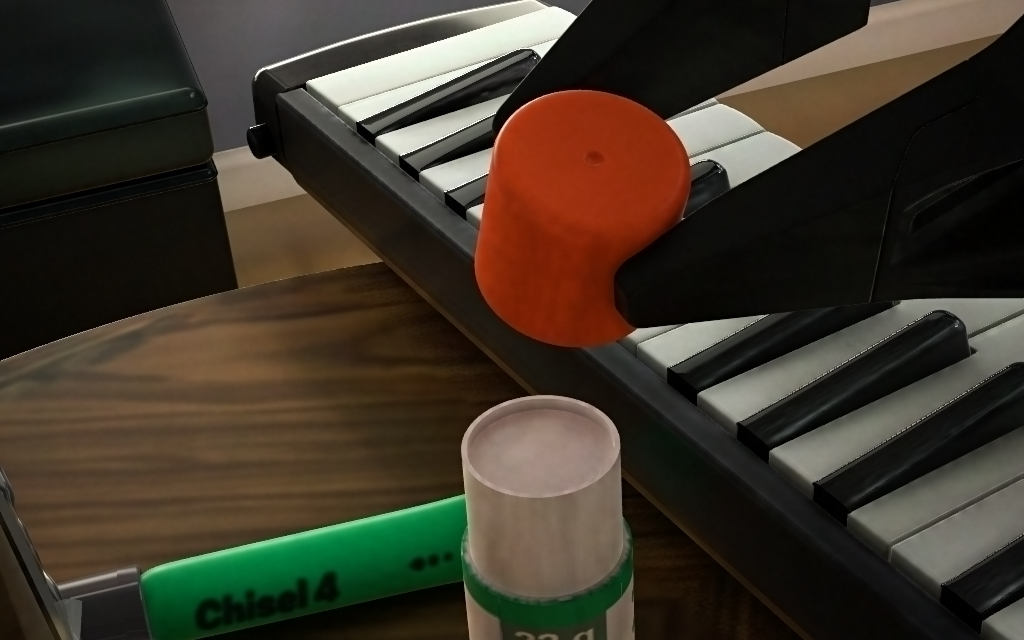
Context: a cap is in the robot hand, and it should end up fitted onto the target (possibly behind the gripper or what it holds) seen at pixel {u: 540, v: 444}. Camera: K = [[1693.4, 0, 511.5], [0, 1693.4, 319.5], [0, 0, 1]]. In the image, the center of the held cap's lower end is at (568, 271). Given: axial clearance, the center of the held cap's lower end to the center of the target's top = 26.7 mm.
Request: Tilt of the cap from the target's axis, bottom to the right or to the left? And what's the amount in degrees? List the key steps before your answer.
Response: Bottom at (568, 271)
20 mm back along its center line: (590, 174)
If it were straight, that would be at (562, 143)
The difference has a component of 24.9 px to the right
At about 7.8 px/mm, that's 24.9 / 7.8 = 3.2 mm
Its rear end leans asin(3.2 / 20) = 9° that way, so its bottom points to the left
Answer: left, 9°
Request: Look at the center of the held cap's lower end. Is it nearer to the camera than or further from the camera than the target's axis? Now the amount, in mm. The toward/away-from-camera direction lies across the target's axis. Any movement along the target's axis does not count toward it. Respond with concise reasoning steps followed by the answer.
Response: Bottom at (568, 271), target at (540, 444)
Gap along the axis ≈ 26.7 mm
Pushed straight on, it lands at (575, 422)
Its miss has a component of 19.8 px further from the camera
Scale that way ≈ 4.41 px/mm
Offset = 19.8 / 4.41 = 4.5 mm
Answer: further, 4.5 mm
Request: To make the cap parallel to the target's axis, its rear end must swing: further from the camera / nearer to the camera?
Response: further
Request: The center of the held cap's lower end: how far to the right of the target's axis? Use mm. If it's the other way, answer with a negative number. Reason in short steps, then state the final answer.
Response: Bottom at (568, 271), target at (540, 444)
Gap along the axis ≈ 26.7 mm
Pushed straight on, it lands at (575, 422)
Its miss has a component of 35.8 px to the right
Scale that way ≈ 6.92 px/mm
Offset = 35.8 / 6.92 = 5.2 mm
Answer: 5.2
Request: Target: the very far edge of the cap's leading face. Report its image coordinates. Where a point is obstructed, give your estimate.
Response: (568, 199)
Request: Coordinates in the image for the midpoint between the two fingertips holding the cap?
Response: (560, 228)
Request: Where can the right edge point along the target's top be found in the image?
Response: (620, 440)
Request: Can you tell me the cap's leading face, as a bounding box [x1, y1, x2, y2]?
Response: [475, 198, 661, 348]
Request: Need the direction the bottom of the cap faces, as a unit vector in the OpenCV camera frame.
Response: [-0.11, 0.59, 0.80]
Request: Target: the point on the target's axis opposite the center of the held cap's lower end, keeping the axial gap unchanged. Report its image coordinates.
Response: (531, 292)
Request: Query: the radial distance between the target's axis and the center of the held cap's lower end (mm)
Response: 6.9 mm
